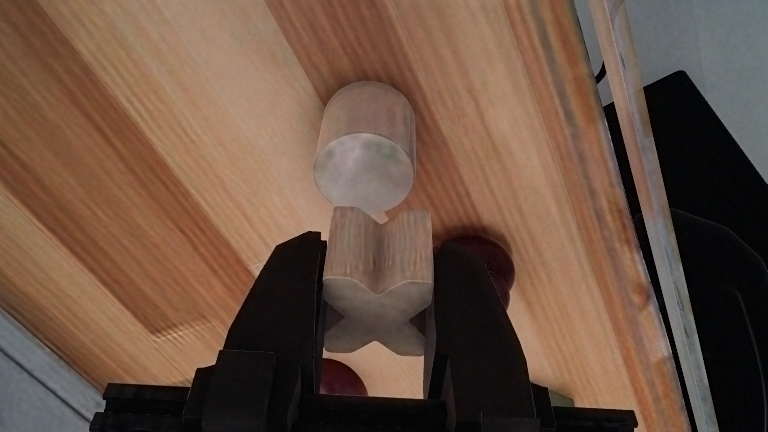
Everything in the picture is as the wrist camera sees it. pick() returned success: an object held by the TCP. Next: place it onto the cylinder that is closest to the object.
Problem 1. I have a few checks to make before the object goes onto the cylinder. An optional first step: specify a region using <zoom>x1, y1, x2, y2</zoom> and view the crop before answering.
<zoom>220, 80, 510, 370</zoom>
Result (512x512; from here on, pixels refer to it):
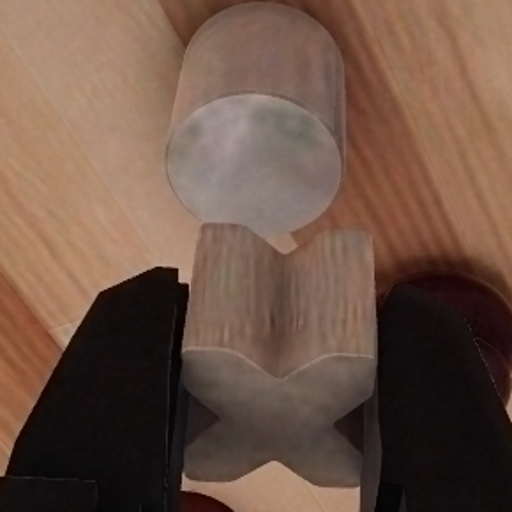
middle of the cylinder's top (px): (254, 169)
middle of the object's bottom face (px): (282, 293)
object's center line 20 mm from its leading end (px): (277, 397)
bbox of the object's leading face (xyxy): [197, 220, 374, 359]
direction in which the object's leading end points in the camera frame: [0.03, -0.63, 0.77]
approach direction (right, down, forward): [0.03, -0.63, 0.78]
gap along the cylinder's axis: 26.4 mm
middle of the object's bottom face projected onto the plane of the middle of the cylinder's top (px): (288, 184)

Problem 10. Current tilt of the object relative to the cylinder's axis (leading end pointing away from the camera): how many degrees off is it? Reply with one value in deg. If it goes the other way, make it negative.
0

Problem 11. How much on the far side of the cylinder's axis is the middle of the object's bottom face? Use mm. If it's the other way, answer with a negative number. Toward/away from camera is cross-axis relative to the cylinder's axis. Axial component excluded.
+2.4

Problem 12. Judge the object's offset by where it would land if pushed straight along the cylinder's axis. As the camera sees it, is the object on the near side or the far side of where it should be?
the far side

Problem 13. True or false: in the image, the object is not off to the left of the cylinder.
True

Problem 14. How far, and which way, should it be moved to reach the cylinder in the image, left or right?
5.7 mm left
